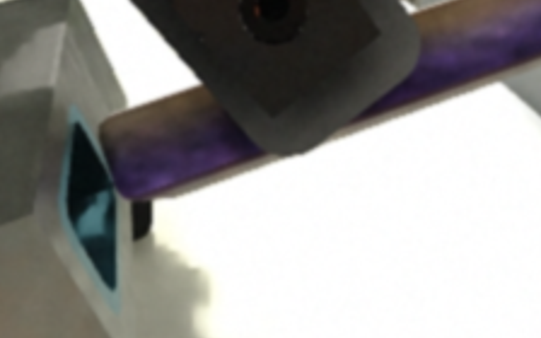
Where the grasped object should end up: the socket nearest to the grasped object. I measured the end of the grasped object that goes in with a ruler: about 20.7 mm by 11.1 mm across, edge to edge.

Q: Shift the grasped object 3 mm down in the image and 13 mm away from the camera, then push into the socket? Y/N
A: No. That move goes the wrong way. Swing the grasped object's back end 6 degrees away from the camera, pivoting on its leading end. Turn it 37 degrees counterclockwise, as seen from its back end. Shift the grasped object 3 mm down in the image and 13 mm toward the camera. Then slide it straight in.

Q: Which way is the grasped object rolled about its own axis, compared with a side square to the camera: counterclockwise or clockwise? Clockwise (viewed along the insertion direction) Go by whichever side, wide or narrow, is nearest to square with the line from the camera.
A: Clockwise

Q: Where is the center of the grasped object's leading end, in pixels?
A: x=128, y=165

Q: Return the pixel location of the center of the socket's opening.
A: x=94, y=200

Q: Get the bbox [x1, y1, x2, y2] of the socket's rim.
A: [64, 112, 116, 303]

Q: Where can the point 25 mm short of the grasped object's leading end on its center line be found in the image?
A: x=310, y=101

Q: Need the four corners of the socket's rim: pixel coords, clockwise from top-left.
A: x=75, y=112, x=115, y=189, x=116, y=303, x=64, y=216

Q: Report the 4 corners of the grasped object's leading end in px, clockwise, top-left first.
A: x=85, y=122, x=140, y=133, x=163, y=200, x=114, y=205

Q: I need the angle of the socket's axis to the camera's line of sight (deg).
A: 77

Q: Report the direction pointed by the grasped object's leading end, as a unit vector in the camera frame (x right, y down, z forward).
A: [-0.94, 0.34, -0.09]

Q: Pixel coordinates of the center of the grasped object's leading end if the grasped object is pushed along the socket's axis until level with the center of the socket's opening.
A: x=110, y=171
